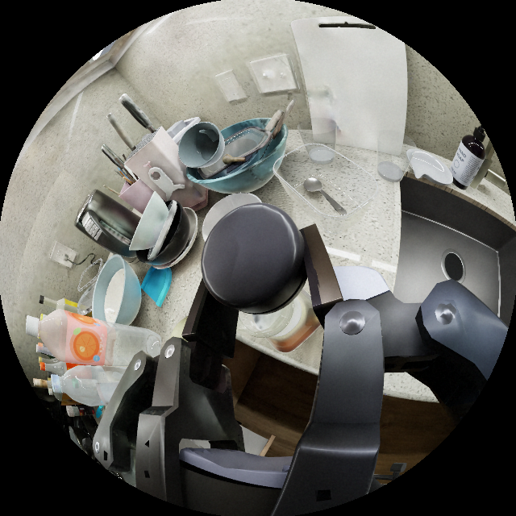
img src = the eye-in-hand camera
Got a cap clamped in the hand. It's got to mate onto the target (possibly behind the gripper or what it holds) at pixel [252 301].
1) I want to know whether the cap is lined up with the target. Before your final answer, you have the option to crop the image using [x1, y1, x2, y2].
[170, 180, 380, 390]
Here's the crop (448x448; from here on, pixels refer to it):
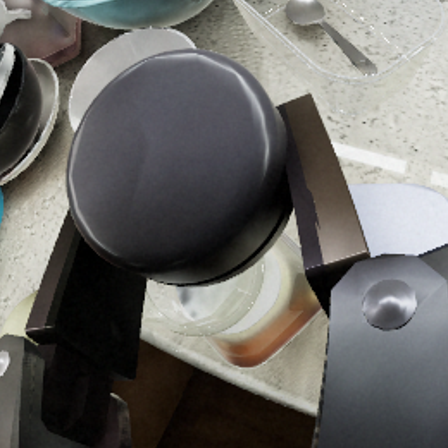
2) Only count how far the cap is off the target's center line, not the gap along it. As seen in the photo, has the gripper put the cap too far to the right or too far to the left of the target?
It has put it too far to the right.
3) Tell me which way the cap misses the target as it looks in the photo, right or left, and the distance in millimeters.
Right, 11.6 millimeters
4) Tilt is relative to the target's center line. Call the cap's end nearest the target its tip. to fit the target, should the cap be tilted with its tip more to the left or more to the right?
left
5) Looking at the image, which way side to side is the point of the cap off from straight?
Right
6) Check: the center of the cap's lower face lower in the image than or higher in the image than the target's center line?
higher
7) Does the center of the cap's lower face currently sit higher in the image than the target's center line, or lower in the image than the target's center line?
higher
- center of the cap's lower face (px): (193, 178)
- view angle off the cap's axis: 32°
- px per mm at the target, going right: 3.9
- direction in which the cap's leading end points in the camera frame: [0.42, 0.35, 0.83]
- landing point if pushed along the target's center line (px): (222, 210)
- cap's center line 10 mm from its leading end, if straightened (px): (173, 157)
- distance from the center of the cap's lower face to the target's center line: 16.0 mm
